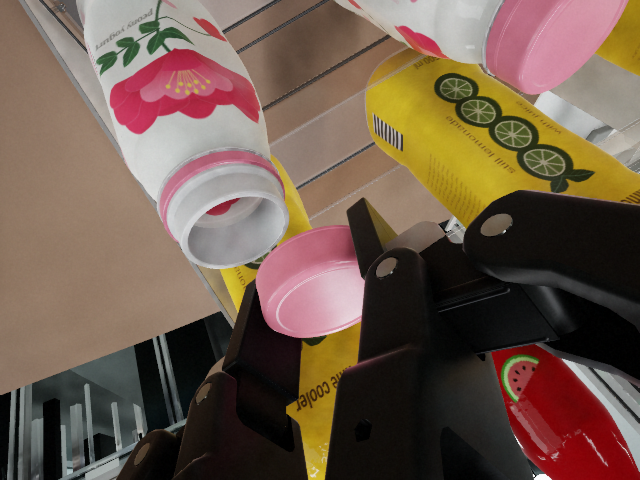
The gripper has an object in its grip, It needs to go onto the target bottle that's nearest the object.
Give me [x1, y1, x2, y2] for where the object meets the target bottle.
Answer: [100, 60, 450, 410]
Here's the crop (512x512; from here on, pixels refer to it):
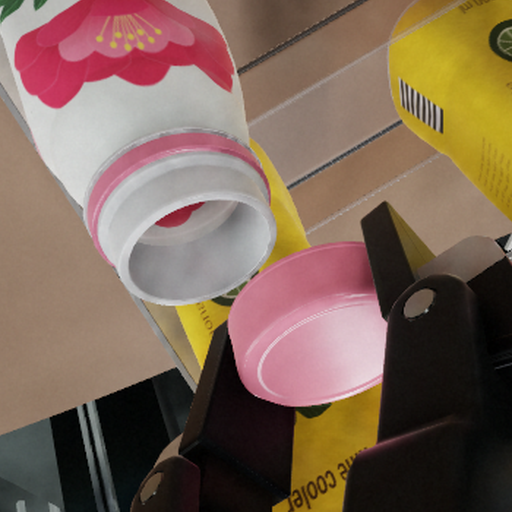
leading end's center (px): (322, 309)
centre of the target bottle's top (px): (203, 254)
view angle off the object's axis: 55°
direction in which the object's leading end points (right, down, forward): [-0.28, -0.71, 0.65]
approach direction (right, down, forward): [-0.44, -0.72, 0.53]
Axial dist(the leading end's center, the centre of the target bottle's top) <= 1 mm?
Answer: no
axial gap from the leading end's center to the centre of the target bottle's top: 19.7 mm
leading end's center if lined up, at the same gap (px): (235, 327)
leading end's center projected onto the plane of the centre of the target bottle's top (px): (285, 244)
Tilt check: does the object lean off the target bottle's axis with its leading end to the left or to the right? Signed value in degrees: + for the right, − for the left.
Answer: +9
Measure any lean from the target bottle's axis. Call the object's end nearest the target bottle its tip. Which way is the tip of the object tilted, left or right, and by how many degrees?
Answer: Right, 9 degrees
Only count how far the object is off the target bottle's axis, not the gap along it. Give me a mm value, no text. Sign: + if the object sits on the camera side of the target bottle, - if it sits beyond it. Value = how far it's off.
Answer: -9.8
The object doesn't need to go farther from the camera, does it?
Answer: No, it doesn't.
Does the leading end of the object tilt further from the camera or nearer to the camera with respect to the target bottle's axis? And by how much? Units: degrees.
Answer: further, 7°
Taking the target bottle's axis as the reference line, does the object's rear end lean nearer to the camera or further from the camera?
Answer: nearer
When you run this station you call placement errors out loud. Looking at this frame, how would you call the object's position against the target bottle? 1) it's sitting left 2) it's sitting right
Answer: 2
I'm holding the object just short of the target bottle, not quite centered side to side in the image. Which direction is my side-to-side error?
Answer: Rightward.
